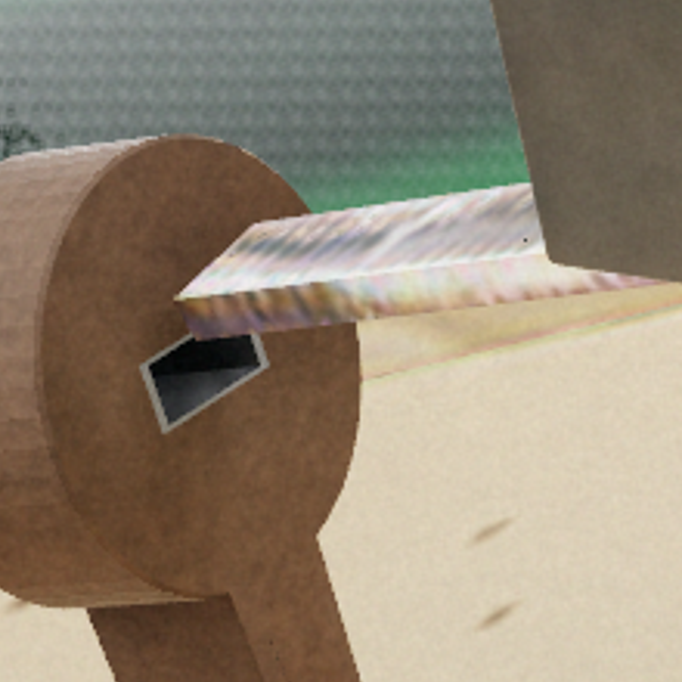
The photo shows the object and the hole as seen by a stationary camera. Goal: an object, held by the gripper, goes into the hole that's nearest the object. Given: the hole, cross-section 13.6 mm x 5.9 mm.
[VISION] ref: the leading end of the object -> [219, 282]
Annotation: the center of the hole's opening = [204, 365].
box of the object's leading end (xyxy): [173, 224, 261, 338]
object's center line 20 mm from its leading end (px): [378, 262]
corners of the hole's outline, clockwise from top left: [147, 365], [240, 306], [261, 365], [169, 425]
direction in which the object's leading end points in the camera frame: [-0.71, 0.10, 0.70]
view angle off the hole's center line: 46°

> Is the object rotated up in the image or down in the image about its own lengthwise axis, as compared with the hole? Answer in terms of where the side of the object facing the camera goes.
down

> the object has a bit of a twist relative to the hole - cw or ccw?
ccw

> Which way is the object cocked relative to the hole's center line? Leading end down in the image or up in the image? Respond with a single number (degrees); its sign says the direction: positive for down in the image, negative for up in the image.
1

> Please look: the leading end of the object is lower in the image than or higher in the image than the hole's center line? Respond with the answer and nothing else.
higher
